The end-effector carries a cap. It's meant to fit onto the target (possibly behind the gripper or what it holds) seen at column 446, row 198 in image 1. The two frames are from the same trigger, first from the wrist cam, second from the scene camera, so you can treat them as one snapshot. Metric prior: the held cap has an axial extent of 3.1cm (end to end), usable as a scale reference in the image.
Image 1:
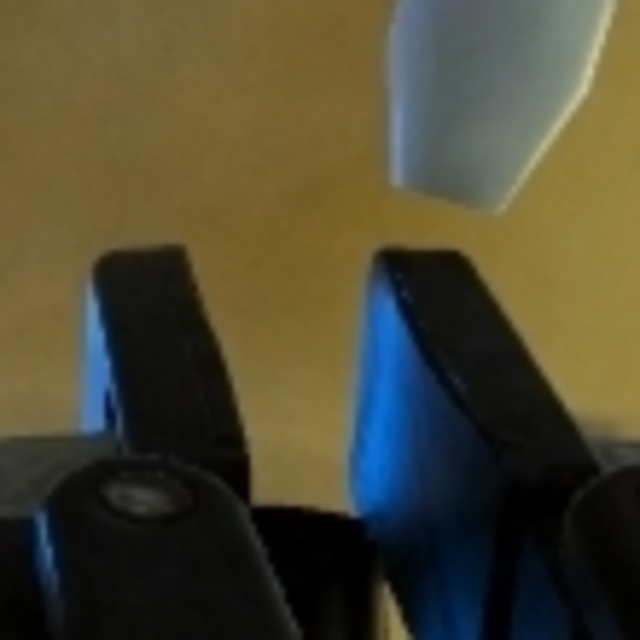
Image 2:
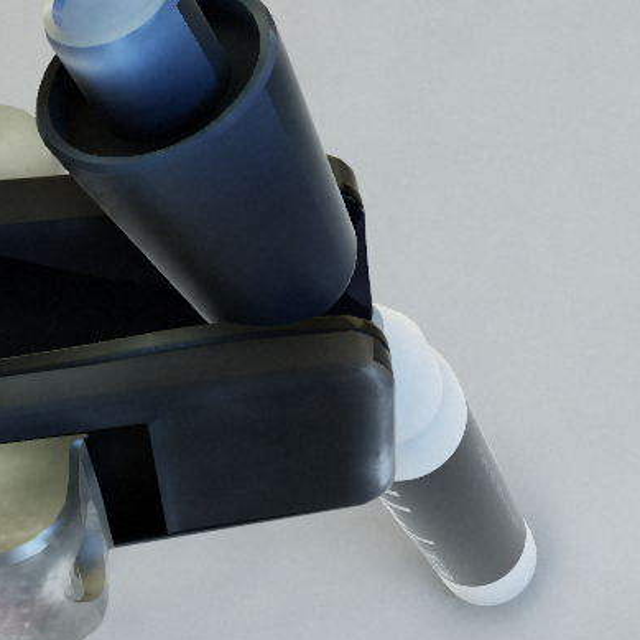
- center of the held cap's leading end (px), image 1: (276, 525)
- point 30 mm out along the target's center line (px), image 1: (326, 584)
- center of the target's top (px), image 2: (347, 330)
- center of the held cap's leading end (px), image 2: (276, 269)
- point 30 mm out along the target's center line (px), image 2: (264, 195)
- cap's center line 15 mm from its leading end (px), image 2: (203, 151)
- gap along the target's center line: 26 mm
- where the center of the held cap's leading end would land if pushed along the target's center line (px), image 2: (348, 375)
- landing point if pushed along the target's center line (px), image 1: (381, 181)
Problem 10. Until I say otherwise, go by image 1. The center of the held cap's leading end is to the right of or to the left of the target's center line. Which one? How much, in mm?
5 mm left
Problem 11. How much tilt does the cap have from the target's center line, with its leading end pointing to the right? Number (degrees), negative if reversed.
-14
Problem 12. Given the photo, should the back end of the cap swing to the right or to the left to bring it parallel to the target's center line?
left
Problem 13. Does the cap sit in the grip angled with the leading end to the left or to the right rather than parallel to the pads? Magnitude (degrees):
Can't tell exactly from this view: probably between 9° left and 31° right. A closer look or another angle would help.
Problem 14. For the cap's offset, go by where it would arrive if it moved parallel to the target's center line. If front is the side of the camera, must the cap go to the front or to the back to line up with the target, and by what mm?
To the back, 2 mm.
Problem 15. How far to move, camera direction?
2 mm away from the camera.
